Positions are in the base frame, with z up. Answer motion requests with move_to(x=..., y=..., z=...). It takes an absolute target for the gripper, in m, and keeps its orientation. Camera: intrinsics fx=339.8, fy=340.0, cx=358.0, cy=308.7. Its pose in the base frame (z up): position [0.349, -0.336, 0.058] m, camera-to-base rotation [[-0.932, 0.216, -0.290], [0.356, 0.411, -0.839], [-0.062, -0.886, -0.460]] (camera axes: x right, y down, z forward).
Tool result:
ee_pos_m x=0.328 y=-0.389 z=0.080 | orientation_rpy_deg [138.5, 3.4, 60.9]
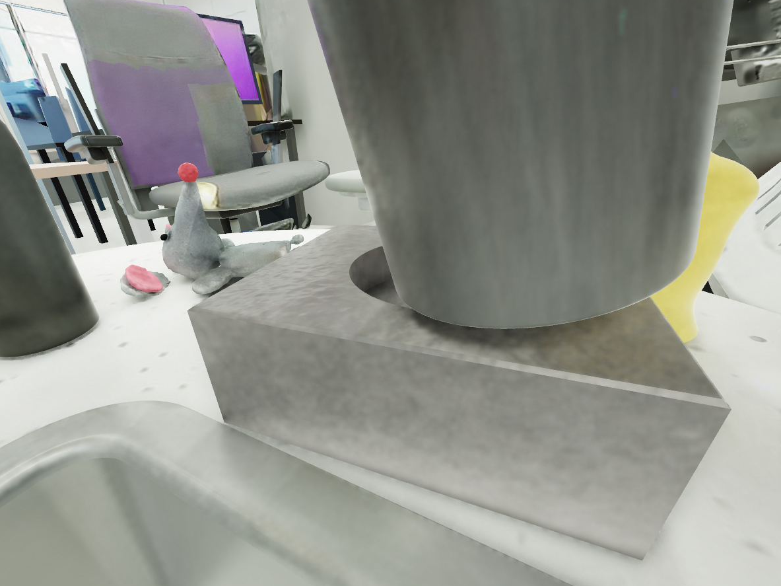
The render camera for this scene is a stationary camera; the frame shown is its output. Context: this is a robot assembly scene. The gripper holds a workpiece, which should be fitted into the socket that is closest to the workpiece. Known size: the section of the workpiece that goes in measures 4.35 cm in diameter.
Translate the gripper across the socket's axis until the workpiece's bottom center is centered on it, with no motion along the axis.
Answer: move_to(x=0.329, y=-0.408, z=0.080)
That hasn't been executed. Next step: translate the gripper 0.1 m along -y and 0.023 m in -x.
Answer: move_to(x=0.305, y=-0.489, z=0.080)
